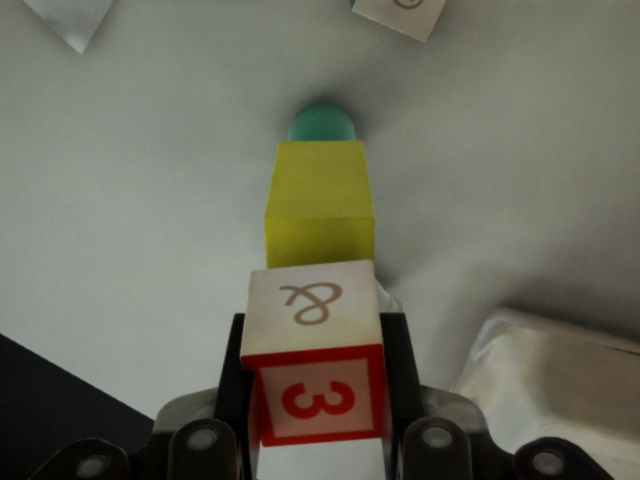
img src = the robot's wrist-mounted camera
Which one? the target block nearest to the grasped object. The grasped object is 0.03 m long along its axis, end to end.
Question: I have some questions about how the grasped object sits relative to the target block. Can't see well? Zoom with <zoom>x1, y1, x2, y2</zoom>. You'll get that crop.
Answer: <zoom>150, 150, 430, 430</zoom>
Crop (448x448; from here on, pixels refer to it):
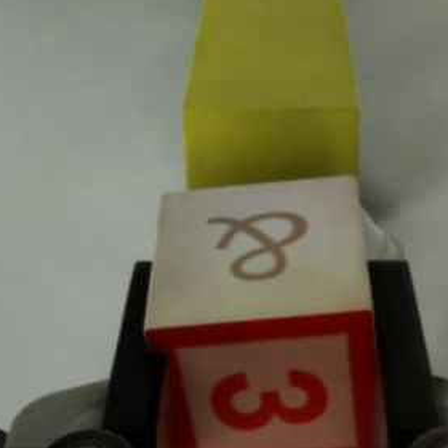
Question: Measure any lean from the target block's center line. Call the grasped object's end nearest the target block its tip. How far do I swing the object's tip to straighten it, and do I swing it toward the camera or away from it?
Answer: 7.3°, away from the camera
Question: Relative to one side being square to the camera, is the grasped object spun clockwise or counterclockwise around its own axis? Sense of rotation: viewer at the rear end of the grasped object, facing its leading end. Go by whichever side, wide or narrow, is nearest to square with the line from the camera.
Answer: counterclockwise
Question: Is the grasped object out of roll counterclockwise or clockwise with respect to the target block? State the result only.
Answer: counterclockwise
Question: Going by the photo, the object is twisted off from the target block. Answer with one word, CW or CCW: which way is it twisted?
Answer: CCW
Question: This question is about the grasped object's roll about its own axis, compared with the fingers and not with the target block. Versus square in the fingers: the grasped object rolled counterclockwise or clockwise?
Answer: counterclockwise
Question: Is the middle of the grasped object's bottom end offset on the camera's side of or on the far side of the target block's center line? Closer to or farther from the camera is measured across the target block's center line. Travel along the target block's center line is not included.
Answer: far side
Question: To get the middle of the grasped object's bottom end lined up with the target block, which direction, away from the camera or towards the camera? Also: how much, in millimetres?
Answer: 7.7 mm towards
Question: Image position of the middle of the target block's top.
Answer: (271, 186)
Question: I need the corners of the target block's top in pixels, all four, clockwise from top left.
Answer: (179, 108), (361, 106), (357, 258), (189, 260)
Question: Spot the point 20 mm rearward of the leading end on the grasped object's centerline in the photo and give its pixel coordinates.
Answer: (269, 346)
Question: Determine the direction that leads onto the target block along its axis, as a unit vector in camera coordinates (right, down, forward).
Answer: [0.01, -0.46, 0.89]
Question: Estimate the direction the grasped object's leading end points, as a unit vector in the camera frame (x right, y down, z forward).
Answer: [-0.01, -0.57, 0.82]
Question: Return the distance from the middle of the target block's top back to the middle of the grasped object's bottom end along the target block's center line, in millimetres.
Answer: 9.2
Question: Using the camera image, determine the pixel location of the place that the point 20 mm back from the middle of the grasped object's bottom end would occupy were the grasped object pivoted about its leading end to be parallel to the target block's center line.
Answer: (266, 333)
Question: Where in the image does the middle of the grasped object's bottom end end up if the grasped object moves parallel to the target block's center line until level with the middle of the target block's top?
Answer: (268, 226)
